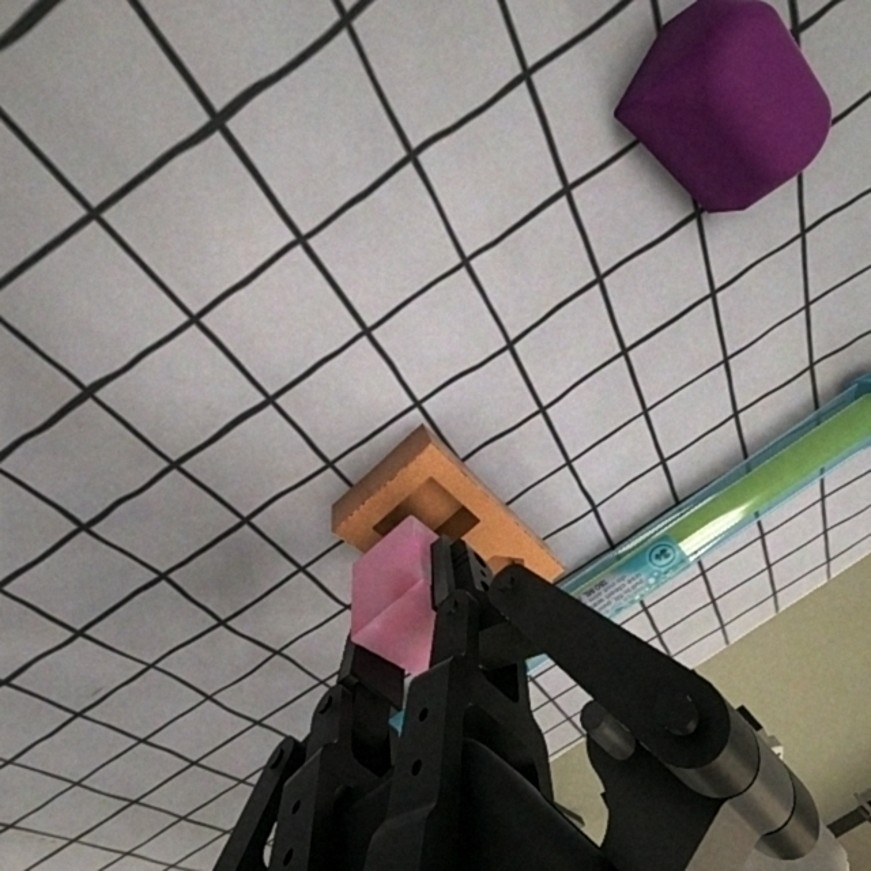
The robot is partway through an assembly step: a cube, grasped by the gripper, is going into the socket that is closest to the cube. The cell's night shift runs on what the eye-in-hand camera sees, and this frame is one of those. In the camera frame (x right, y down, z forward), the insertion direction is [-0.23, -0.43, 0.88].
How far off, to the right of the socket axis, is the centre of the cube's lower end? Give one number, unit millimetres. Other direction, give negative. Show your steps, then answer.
Leading end at (410, 561), socket at (428, 524)
Gap along the axis ≈ 17.1 mm
Pushed straight in, it lands at (403, 534)
Its miss has a component of 26.0 px to the left
Scale that way ≈ 2.23 px/mm
Offset = 26.0 / 2.23 = 11.7 mm
=> -11.7
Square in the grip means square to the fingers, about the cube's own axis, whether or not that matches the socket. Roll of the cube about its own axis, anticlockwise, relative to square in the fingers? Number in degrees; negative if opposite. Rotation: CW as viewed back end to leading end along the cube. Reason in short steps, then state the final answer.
Across its leading end, its midline runs from (381, 585) to (440, 536)
Square in the fingers, that would run from (381, 585) to (440, 536)
So it's rolled about 0°
=> 0
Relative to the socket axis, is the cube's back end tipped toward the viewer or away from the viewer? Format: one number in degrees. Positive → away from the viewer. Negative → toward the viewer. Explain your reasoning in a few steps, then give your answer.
If it were straight, the cube would be seen about 44° from end-on
It's seen about 43° from end-on
Its back end leans 44 - 43 = 1° toward the viewer, so its leading end points away from the viewer
=> -1
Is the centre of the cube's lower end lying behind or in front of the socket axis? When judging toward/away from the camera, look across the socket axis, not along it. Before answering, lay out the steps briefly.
Leading end at (410, 561), socket at (428, 524)
Gap along the axis ≈ 17.1 mm
Pushed straight in, it lands at (403, 534)
Its miss has a component of 2.1 px away from the viewer
Scale that way ≈ 1.73 px/mm
Offset = 2.1 / 1.73 = 1.2 mm
=> Behind
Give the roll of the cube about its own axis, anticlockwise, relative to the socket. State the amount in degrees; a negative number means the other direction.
1
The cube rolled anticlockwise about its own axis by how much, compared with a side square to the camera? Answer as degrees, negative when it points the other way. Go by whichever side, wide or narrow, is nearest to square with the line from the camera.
35
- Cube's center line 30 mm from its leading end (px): (421, 622)
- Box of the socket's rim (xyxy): [370, 475, 481, 568]
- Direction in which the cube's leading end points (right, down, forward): [-0.18, -0.43, 0.89]
